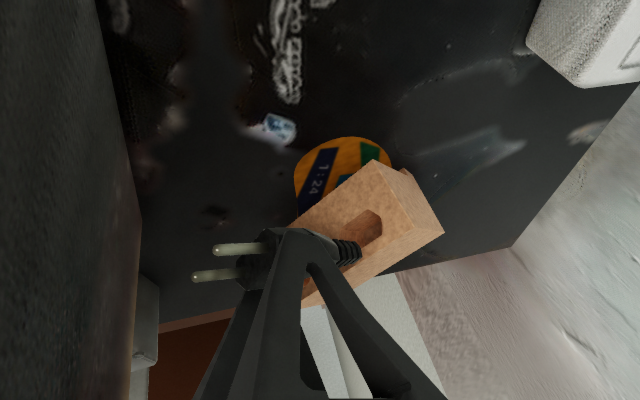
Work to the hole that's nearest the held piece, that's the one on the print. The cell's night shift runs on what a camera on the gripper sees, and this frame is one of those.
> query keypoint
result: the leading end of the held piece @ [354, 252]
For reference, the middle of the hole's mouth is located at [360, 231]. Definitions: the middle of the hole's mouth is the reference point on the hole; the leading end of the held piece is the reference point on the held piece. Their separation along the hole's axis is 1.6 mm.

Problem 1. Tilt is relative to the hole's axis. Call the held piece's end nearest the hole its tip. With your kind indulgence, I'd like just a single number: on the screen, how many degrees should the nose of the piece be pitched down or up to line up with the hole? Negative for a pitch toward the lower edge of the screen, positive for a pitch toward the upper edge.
-4°
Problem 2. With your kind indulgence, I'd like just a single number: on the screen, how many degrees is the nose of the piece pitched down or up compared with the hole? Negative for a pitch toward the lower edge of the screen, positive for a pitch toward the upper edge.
+4°
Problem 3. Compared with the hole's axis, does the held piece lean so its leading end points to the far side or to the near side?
Near side
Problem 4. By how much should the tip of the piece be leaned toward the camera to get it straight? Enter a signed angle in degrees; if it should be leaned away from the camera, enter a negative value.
-12°
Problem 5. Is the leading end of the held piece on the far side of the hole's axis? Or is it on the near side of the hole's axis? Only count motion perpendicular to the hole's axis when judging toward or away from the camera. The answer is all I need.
Far side
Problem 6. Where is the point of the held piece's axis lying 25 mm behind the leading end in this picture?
[317, 255]
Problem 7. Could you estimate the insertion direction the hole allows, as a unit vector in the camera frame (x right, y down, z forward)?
[0.56, 0.12, 0.82]
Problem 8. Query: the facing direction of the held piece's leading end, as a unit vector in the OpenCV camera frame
[0.72, 0.05, 0.69]
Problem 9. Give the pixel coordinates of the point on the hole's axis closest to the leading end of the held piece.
[358, 231]
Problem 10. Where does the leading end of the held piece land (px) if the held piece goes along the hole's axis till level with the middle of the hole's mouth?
[355, 252]
